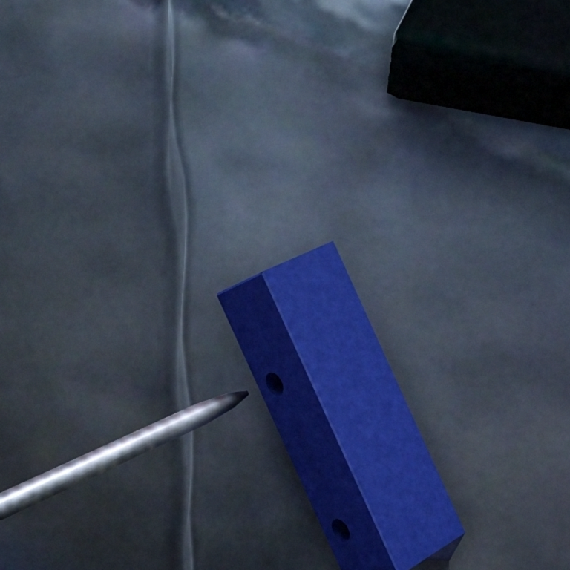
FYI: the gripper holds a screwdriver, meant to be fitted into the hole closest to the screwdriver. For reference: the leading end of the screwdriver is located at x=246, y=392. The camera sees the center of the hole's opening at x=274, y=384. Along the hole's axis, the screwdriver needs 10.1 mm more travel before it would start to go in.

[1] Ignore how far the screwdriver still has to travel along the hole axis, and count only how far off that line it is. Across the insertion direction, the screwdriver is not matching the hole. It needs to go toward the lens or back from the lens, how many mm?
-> Back from the lens, 1.2 mm.
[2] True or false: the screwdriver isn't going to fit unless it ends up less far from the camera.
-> False
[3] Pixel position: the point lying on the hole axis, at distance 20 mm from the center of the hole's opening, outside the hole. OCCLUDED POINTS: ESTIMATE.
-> x=218, y=412
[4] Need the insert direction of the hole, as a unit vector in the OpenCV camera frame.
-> [0.72, -0.32, 0.62]
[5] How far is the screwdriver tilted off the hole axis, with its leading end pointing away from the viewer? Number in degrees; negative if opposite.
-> 1
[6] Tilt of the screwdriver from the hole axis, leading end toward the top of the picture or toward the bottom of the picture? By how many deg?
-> 1° down
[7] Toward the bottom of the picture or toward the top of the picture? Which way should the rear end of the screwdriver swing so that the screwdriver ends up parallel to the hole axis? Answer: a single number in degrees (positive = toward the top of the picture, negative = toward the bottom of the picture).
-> -1
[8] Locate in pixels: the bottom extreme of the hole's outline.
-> x=280, y=395
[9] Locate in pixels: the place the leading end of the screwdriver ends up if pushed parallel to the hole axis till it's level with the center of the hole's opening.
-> x=274, y=379
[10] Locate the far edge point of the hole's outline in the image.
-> x=267, y=387
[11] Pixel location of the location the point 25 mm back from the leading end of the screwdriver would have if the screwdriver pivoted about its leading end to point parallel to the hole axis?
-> x=173, y=429
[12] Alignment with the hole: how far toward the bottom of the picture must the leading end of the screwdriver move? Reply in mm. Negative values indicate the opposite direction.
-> 1.2
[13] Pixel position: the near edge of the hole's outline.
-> x=281, y=380
